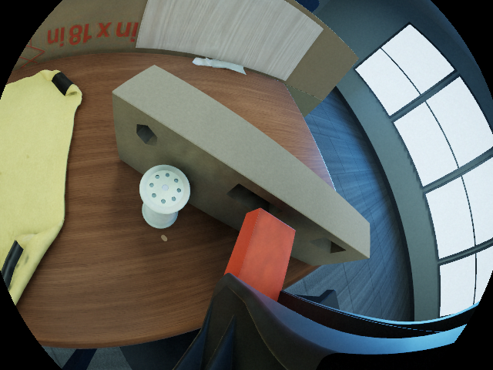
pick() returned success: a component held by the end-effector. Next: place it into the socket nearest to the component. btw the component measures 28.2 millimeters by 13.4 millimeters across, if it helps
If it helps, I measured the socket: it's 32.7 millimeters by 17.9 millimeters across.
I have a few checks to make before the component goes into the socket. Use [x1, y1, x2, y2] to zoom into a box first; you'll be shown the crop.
[200, 130, 380, 310]
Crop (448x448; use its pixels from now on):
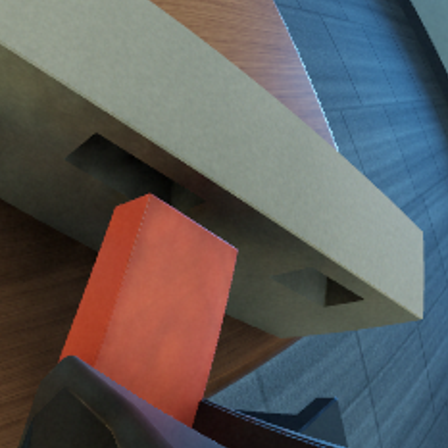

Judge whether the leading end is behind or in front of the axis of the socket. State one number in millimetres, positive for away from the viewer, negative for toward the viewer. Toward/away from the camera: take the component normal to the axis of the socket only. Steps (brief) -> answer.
Leading end at (178, 228), socket at (134, 180)
Gap along the axis ≈ 9.7 mm
Pushed straight in, it lands at (187, 193)
Its miss has a component of 2.8 px toward the viewer
Scale that way ≈ 2.03 px/mm
Offset = 2.8 / 2.03 = 1.4 mm
Answer: -1.4

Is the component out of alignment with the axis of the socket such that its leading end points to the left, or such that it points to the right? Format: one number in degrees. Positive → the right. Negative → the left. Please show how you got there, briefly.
Leading end at (178, 228)
30 mm back along its center line: (141, 352)
If it were straight, that would be at (142, 352)
The difference has a component of 0.5 px to the left
At about 4.83 px/mm, that's 0.5 / 4.83 = 0.1 mm
Its back end leans asin(0.1 / 30) = 0° that way
Answer: 0

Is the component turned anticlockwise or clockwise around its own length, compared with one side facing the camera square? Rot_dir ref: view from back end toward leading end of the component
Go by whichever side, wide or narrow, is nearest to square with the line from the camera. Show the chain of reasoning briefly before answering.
Across its leading end, its midline runs from (131, 199) to (219, 253)
Square to the camera, that would run from (120, 212) to (236, 243)
So it's rolled about 36° clockwise
Answer: clockwise

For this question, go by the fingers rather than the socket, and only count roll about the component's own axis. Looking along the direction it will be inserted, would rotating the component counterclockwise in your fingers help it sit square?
Yes

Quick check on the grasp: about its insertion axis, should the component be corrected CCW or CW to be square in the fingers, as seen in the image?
CCW

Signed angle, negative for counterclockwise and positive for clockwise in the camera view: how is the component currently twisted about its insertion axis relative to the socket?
4°

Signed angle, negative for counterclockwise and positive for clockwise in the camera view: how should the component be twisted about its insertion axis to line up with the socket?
-4°
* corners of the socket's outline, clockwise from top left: (63, 159), (96, 132), (207, 201), (164, 218)
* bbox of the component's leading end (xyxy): [115, 191, 239, 257]
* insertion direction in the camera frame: [0.30, -0.77, 0.56]
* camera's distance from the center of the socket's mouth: 11.0 cm
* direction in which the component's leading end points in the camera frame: [0.31, -0.77, 0.56]
